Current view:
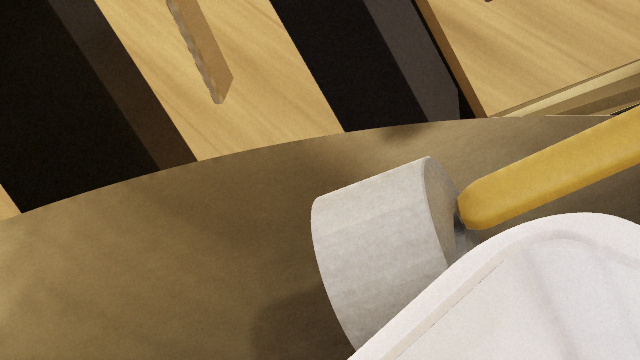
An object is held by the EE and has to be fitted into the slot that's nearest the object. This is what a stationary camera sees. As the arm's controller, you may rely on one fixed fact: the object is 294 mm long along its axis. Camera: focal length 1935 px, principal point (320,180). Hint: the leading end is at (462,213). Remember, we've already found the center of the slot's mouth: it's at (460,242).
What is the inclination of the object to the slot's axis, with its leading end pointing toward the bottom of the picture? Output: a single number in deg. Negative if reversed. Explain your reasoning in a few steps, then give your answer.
Leading end at (462,213)
30 mm back along its center line: (560,172)
If it were straight, that would be at (560,176)
The difference has a component of 4.2 px toward the top of the picture
At about 3.57 px/mm, that's 4.2 / 3.57 = 1.2 mm
Its rear end leans asin(1.2 / 30) = 2° that way, so its leading end points toward the bottom of the picture
So: +2
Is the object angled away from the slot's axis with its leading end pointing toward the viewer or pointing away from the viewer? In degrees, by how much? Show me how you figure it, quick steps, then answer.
If it were straight, the object would be seen about 78° from end-on
It's seen about 82° from end-on
Its rear end leans 82 - 78 = 4° away from the viewer, so its leading end points toward the viewer
So: Toward, 4°
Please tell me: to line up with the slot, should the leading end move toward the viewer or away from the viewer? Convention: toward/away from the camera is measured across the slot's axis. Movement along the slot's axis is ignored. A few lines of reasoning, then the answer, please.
Leading end at (462,213), slot at (460,242)
Gap along the axis ≈ 1.9 mm
Pushed straight in, it lands at (456,215)
Its miss has a component of 5.1 px away from the viewer
Scale that way ≈ 0.74 px/mm
Offset = 5.1 / 0.74 = 6.9 mm
So: Toward
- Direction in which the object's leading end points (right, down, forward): [-0.90, 0.38, 0.21]
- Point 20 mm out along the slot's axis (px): (526,218)
